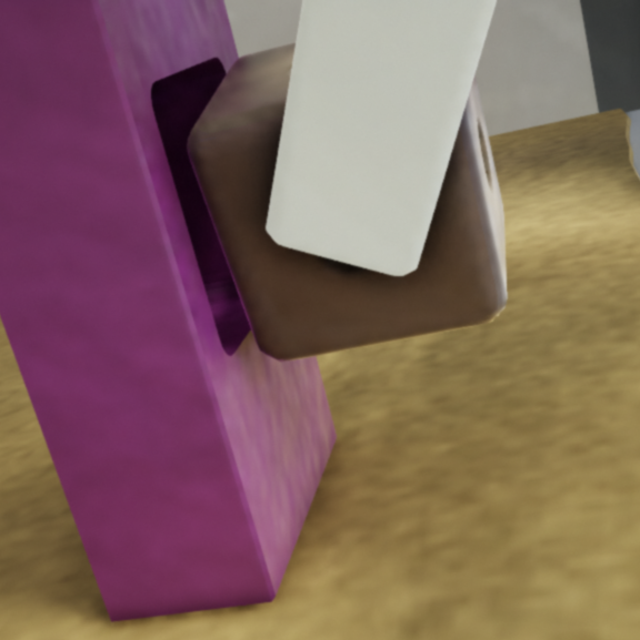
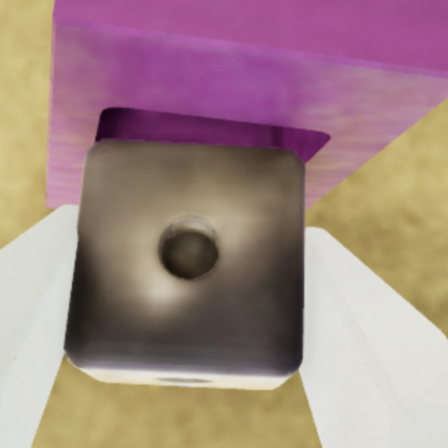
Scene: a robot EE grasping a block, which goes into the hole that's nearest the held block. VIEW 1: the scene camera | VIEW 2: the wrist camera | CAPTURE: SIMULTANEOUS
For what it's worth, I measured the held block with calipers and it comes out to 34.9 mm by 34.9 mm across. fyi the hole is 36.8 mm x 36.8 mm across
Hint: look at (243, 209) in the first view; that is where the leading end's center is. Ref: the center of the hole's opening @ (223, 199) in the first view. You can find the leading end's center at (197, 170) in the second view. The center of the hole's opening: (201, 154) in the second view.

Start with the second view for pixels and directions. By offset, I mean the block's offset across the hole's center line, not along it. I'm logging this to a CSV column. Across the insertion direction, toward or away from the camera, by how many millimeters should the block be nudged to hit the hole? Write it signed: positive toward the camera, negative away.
2
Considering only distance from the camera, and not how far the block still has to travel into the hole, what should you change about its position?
Move it closer to the camera
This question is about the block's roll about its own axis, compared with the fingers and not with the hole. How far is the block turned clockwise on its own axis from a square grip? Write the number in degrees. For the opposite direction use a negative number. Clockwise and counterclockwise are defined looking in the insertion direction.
-3.9
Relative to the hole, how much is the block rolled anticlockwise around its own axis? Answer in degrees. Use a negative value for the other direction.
10.7
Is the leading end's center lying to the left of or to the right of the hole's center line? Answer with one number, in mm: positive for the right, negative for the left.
0
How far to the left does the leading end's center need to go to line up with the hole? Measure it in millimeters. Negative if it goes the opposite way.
0
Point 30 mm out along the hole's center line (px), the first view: (429, 156)
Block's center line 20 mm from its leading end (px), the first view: (378, 179)
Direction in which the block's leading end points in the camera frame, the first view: [-0.96, 0.17, 0.23]
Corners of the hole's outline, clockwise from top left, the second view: (102, 104), (337, 133), (276, 191), (88, 171)
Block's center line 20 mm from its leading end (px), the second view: (190, 286)
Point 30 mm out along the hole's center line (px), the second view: (189, 332)
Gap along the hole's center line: 2 mm
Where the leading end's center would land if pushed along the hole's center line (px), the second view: (198, 157)
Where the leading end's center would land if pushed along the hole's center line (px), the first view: (227, 213)
